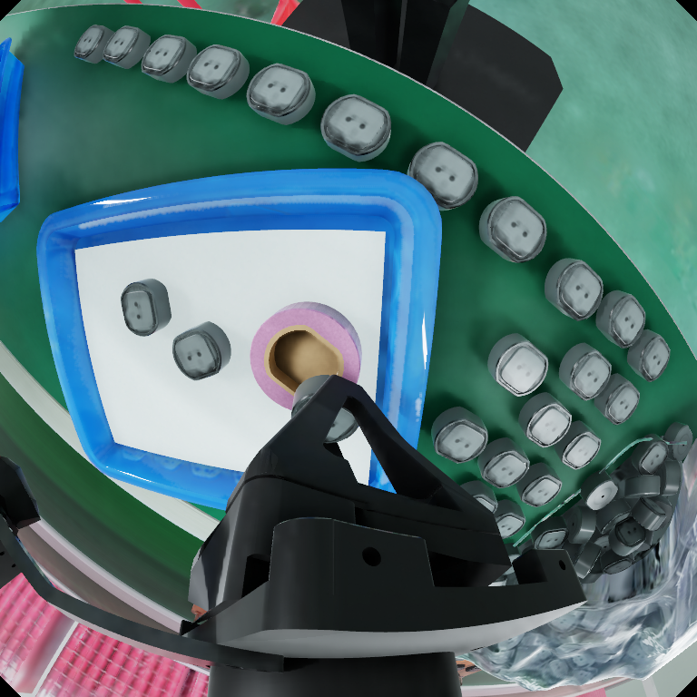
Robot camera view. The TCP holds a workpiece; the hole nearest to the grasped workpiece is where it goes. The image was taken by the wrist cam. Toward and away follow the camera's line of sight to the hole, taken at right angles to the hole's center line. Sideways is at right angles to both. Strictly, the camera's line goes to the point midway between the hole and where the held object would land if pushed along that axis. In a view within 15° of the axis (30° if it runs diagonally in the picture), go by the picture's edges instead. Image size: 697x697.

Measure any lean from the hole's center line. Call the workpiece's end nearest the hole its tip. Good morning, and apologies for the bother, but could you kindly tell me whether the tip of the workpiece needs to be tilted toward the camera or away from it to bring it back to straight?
Away
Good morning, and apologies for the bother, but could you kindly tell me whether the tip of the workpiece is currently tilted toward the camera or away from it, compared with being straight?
Toward
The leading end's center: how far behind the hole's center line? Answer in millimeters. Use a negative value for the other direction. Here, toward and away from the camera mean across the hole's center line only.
9.1
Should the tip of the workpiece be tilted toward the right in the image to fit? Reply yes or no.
yes
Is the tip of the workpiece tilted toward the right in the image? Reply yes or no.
no
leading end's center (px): (326, 399)
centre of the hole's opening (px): (302, 364)
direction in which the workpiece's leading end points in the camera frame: [-0.03, -0.50, 0.86]
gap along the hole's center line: 4.1 mm
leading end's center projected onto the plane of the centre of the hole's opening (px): (327, 395)
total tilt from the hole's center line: 13 degrees
